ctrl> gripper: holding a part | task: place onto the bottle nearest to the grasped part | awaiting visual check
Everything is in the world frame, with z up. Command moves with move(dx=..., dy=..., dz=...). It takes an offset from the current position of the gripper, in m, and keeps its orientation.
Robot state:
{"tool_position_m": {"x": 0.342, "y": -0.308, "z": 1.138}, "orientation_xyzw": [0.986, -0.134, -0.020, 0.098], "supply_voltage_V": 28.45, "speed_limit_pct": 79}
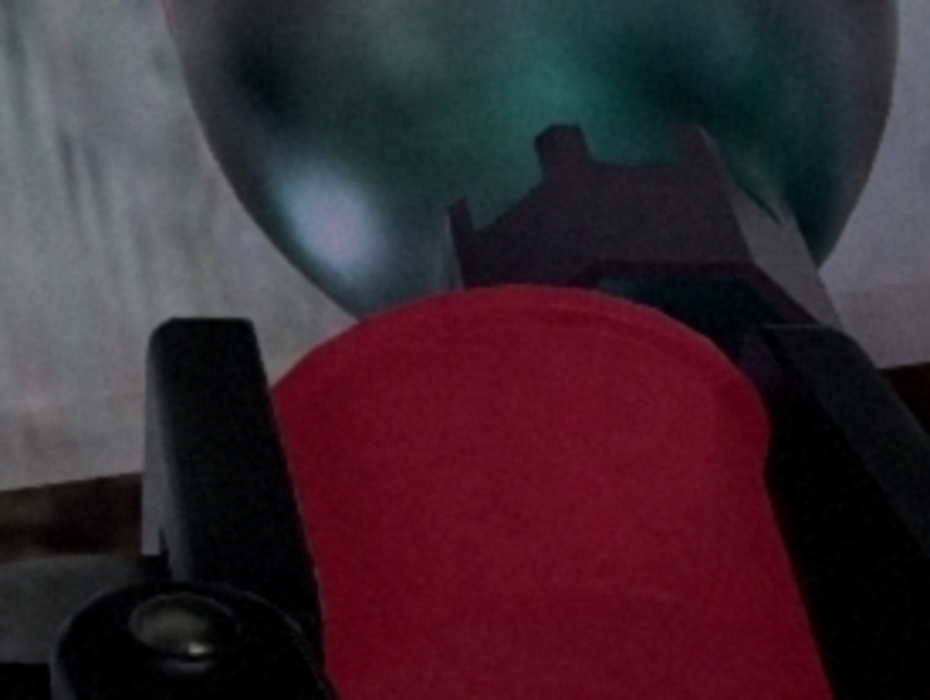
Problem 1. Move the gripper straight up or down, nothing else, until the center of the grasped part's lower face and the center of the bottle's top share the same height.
move(dx=0.000, dy=0.000, dz=-0.014)
